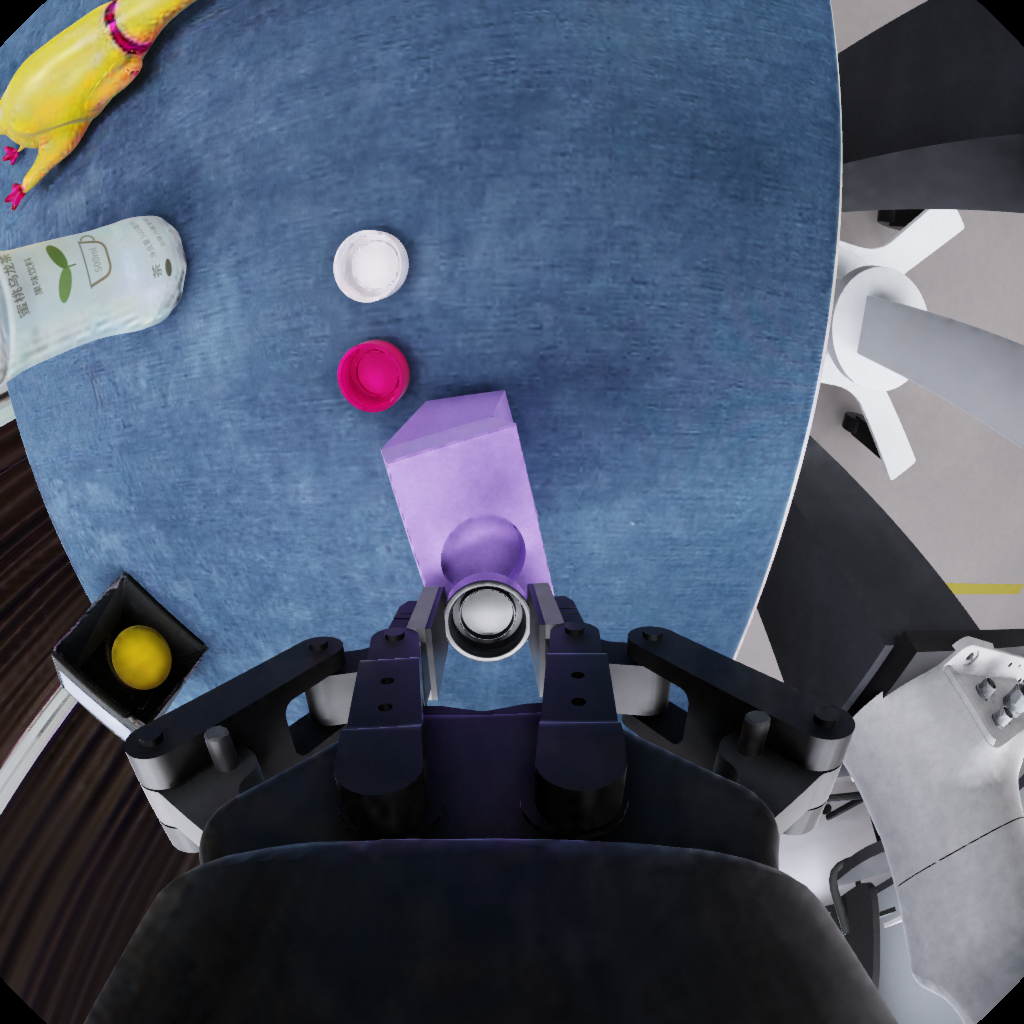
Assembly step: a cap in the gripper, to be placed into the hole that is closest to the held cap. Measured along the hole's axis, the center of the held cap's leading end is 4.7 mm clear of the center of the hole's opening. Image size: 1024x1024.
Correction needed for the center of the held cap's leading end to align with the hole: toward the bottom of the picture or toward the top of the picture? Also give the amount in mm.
up, 17.9 mm
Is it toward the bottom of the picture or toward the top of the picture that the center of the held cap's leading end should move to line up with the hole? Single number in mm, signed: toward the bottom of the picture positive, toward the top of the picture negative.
-17.9
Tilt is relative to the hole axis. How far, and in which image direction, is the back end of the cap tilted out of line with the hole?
16° to the left
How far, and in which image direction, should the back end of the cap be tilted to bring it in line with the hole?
16° to the right
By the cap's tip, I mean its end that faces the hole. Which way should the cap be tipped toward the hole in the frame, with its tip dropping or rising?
rising
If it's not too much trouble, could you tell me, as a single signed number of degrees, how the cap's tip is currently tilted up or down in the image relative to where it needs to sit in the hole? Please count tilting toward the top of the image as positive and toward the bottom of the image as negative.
-5°
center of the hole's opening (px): (484, 557)
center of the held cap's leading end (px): (487, 610)
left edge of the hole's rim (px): (440, 562)
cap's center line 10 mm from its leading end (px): (487, 622)
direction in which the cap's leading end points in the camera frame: [-0.05, -0.18, 0.98]
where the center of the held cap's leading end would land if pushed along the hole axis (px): (483, 605)
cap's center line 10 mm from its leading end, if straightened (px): (495, 624)
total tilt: 16°
